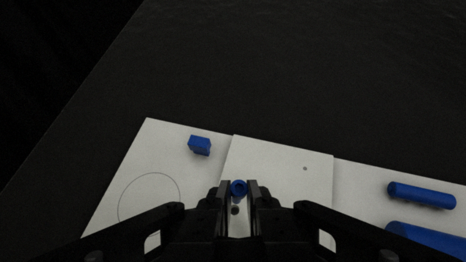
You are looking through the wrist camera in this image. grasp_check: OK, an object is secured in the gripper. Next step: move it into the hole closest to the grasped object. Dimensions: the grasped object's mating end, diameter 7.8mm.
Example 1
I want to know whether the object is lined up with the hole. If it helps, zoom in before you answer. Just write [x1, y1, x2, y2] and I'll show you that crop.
[210, 140, 310, 240]
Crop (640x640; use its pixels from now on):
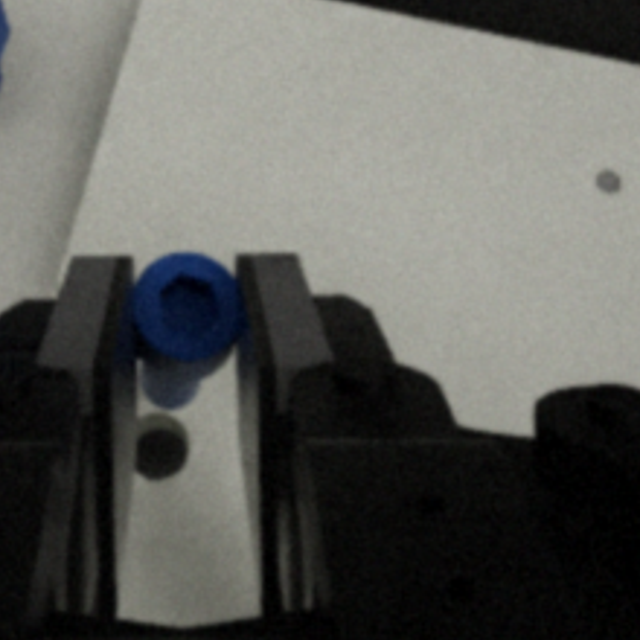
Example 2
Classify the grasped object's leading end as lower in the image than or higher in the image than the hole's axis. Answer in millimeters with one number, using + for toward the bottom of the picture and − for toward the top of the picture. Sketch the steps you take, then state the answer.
Leading end at [169, 379], hole at [156, 445]
Gap along the axis ≈ 26.6 mm
Pushed straight in, it lands at [175, 418]
Its miss has a component of 26.8 px toward the top of the picture
Scale that way ≈ 7.43 px/mm
Offset = 26.8 / 7.43 = 3.6 mm
So: -3.6
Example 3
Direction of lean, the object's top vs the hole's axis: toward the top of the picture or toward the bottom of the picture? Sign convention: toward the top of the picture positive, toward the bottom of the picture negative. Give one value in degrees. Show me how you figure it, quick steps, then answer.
Leading end at [169, 379]
20 mm back along its center line: [182, 325]
If it were straight, that would be at [164, 341]
The difference has a component of 16.7 px toward the top of the picture
At about 9.02 px/mm, that's 16.7 / 9.02 = 1.9 mm
Its top leans asin(1.9 / 20) = 5° that way, so its leading end points toward the bottom of the picture
So: 5
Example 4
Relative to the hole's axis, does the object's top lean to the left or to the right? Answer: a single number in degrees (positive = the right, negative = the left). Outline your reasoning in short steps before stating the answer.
Leading end at [169, 379]
20 mm back along its center line: [182, 325]
If it were straight, that would be at [164, 341]
The difference has a component of 18.4 px to the right
At about 8.91 px/mm, that's 18.4 / 8.91 = 2.1 mm
Its top leans asin(2.1 / 20) = 6° that way, so its leading end points to the left
So: 6
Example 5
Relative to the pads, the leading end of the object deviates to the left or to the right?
Left
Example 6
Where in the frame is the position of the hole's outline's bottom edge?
[156, 479]
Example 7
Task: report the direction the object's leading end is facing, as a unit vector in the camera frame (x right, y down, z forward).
[-0.06, 0.57, 0.82]
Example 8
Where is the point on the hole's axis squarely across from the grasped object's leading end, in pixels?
[148, 409]
